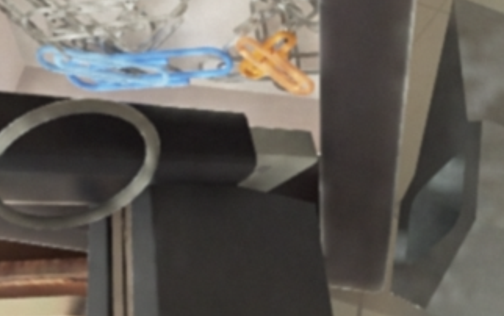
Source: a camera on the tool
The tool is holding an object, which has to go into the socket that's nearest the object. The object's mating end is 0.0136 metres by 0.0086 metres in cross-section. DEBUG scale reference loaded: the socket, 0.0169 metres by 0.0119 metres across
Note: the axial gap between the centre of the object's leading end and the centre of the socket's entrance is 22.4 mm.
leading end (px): [285, 162]
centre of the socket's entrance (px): [434, 209]
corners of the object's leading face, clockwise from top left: [253, 164], [310, 128], [319, 160], [261, 195]
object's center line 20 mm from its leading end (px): [163, 156]
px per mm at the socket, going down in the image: 7.3
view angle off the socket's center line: 70°
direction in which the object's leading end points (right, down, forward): [0.76, 0.10, 0.64]
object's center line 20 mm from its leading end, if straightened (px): [141, 114]
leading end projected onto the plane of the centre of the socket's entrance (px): [440, 214]

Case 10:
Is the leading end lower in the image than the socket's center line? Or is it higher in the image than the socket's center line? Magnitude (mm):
0.4 mm lower

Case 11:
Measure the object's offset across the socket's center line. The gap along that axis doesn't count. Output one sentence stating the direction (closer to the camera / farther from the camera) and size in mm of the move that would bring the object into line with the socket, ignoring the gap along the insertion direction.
Move it 2.7 mm farther from the camera.

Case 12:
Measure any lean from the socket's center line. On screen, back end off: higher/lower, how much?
Lower, 11°

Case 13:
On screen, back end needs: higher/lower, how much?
Higher, 11°

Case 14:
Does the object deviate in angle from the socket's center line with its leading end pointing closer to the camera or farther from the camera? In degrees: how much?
32° farther

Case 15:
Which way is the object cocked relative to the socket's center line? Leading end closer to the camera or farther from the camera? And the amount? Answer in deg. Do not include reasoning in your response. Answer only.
32° farther

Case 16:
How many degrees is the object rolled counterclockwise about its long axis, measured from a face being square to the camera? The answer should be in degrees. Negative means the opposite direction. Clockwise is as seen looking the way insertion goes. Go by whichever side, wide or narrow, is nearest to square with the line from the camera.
25
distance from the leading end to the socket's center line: 2.7 mm
